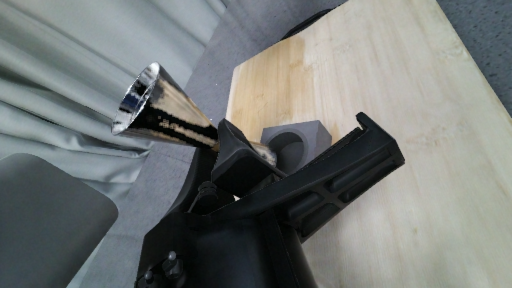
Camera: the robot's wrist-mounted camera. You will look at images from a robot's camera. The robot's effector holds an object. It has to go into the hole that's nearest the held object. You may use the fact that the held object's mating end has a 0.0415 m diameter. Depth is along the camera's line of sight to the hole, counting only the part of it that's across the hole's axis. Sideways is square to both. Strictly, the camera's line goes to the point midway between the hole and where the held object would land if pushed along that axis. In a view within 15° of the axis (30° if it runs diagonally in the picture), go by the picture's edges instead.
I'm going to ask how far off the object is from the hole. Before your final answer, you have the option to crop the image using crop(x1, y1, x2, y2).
crop(140, 28, 400, 288)
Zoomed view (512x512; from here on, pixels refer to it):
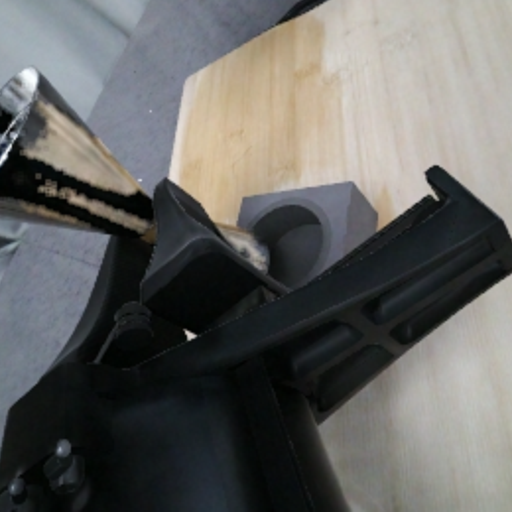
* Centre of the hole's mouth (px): (280, 246)
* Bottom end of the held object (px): (232, 268)
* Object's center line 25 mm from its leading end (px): (196, 248)
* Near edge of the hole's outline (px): (314, 266)
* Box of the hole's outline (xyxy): [242, 205, 322, 290]
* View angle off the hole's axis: 40 deg
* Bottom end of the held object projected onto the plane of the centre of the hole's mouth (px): (240, 273)
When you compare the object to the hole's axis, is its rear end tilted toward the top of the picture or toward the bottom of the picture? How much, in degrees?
2 deg down
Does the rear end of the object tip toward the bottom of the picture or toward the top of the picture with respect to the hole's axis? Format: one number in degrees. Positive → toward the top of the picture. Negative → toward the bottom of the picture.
-2
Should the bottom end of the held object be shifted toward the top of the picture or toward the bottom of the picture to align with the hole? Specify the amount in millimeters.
21.1 mm up
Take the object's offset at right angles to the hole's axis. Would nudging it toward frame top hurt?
No
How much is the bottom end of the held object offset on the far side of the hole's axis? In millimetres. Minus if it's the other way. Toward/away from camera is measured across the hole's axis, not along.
11.2
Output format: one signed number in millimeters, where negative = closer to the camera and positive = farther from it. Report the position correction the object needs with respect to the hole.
-11.2
